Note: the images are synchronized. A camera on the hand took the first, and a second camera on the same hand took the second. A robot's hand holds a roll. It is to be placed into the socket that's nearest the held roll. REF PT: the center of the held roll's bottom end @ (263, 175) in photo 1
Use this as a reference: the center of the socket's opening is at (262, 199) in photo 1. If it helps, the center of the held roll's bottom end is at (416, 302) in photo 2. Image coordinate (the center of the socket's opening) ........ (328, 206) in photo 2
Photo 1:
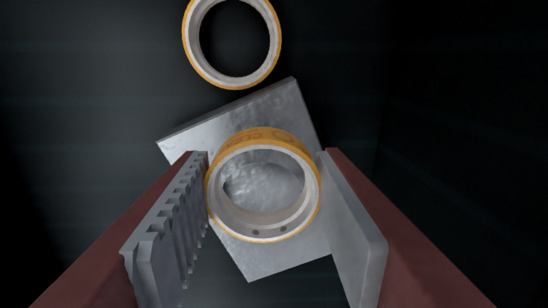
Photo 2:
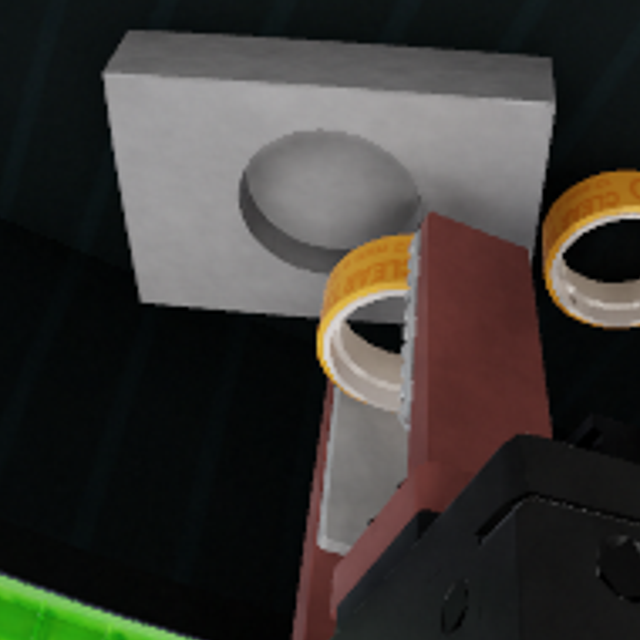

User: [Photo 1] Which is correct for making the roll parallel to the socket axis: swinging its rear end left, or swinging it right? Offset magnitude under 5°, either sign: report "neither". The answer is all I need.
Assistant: neither
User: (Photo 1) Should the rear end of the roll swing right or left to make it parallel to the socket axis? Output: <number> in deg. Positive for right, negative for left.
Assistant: 0
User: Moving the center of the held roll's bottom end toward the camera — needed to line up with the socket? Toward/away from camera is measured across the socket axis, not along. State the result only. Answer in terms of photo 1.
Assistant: no
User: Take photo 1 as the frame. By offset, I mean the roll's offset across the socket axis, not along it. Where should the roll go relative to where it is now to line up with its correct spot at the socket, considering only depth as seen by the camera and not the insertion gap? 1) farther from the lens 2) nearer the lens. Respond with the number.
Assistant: 1
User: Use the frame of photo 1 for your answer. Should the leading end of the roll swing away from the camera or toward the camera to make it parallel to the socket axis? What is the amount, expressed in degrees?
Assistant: 0°
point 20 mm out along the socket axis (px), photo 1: (262, 231)
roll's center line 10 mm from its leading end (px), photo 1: (263, 190)
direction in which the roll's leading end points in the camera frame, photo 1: [-0.04, -0.38, 0.93]
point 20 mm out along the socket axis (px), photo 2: (315, 276)
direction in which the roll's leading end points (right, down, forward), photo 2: [-0.03, -0.58, 0.81]
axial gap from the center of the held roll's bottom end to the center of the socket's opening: 16.0 mm
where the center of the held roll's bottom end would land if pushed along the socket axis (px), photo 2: (420, 246)
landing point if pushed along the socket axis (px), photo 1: (263, 156)
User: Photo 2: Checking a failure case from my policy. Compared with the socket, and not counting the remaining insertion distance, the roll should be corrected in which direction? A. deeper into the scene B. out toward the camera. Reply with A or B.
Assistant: B
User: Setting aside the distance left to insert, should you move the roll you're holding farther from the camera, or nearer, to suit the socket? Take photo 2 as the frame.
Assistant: Nearer
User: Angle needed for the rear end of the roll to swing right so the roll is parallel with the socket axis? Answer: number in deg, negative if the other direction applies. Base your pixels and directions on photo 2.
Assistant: 0
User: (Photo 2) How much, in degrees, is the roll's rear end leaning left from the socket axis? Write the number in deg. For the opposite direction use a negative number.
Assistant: 0
